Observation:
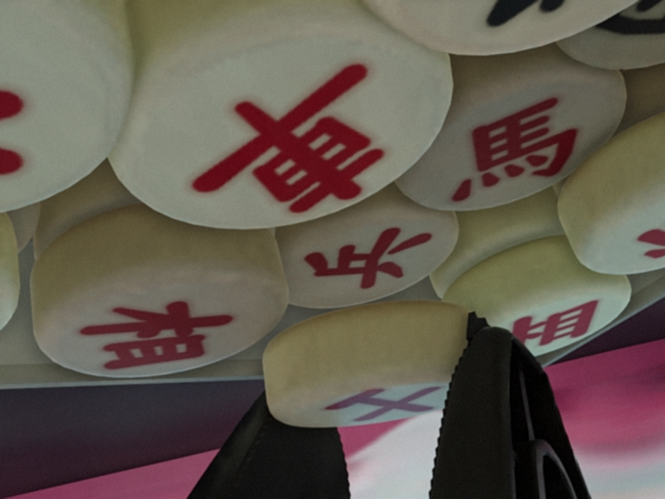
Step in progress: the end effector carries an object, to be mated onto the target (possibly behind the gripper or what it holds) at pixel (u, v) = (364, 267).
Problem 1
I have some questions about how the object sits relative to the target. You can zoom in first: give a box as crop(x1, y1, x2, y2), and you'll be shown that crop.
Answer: crop(170, 139, 530, 499)
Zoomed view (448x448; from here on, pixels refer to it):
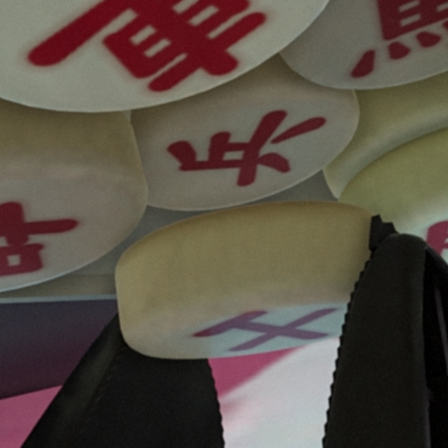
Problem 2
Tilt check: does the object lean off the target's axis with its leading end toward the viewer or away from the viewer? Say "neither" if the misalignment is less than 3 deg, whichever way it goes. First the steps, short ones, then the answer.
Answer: Leading end at (249, 239)
10 mm back along its center line: (266, 342)
If it were straight, that would be at (277, 337)
The difference has a component of 2.4 px away from the viewer
At about 2.77 px/mm, that's 2.4 / 2.77 = 0.9 mm
Its back end leans asin(0.9 / 10) = 5° that way, so its leading end points toward the viewer
Final answer: toward
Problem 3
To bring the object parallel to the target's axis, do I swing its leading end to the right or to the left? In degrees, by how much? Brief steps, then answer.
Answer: Leading end at (249, 239)
10 mm back along its center line: (266, 342)
If it were straight, that would be at (277, 337)
The difference has a component of 12.3 px to the left
At about 10.74 px/mm, that's 12.3 / 10.74 = 1.1 mm
Its back end leans asin(1.1 / 10) = 6° that way, so its leading end points to the right
Final answer: left, 6 deg
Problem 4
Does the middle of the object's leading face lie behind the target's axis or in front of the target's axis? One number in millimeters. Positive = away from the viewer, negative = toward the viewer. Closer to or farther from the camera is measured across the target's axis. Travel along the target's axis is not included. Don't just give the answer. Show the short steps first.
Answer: Leading end at (249, 239), target at (242, 159)
Gap along the axis ≈ 9.8 mm
Pushed straight on, it lands at (224, 152)
Its miss has a component of 11.9 px toward the viewer
Scale that way ≈ 4.13 px/mm
Offset = 11.9 / 4.13 = 2.9 mm
Final answer: -2.9
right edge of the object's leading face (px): (384, 216)
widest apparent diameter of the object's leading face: 273 px
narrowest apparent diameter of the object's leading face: 72 px
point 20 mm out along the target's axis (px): (296, 343)
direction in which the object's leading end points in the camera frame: [-0.14, -0.92, 0.36]
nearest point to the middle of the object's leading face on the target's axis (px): (267, 245)
